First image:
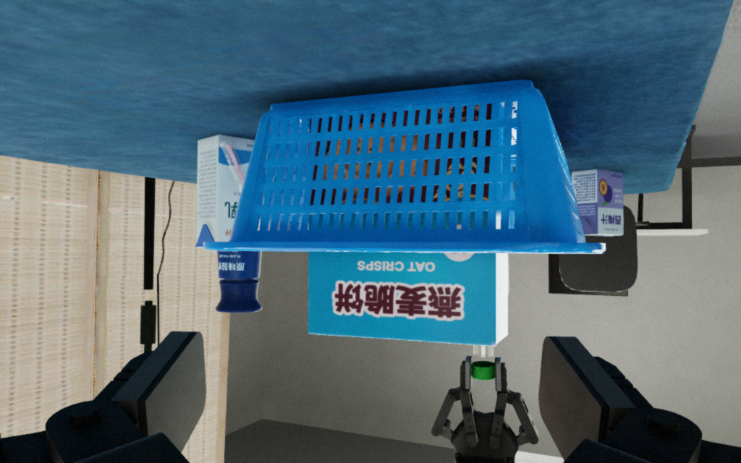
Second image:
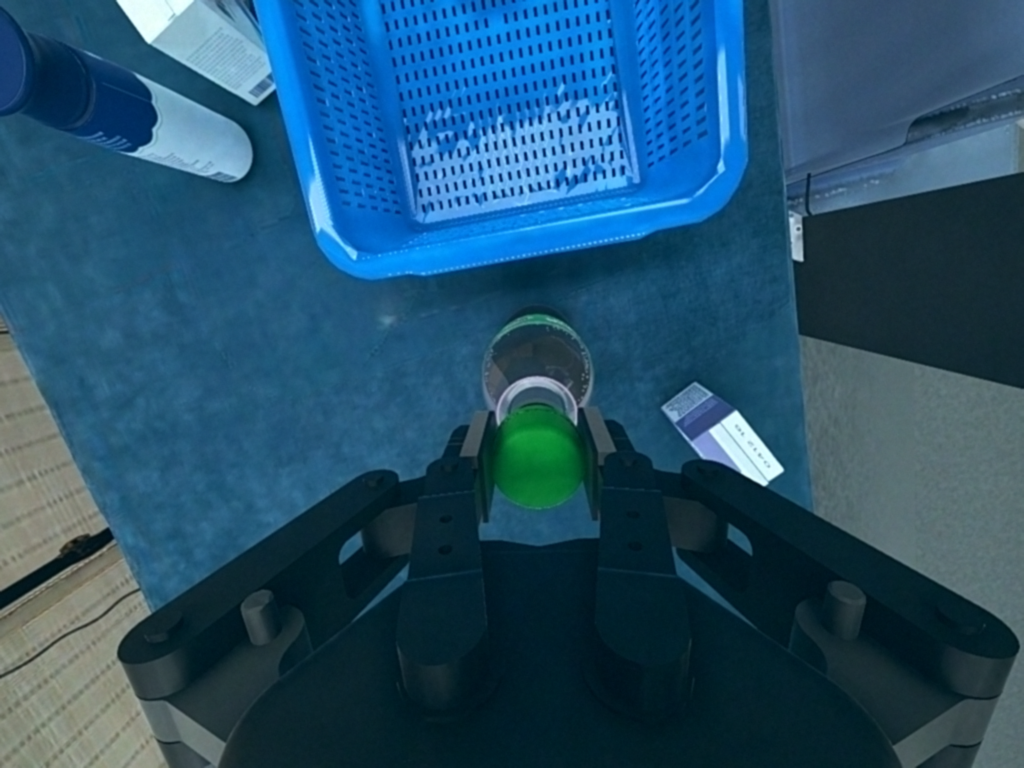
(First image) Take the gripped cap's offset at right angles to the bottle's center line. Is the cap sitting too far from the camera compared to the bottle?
Yes
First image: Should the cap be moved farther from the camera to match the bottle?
No
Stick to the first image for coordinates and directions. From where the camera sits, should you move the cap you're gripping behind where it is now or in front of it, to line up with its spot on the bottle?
In front
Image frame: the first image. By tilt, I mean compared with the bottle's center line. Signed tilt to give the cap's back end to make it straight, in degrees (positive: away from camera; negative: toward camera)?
-4°
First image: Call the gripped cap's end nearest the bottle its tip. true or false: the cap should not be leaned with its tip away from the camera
false
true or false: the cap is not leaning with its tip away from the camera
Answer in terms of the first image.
true
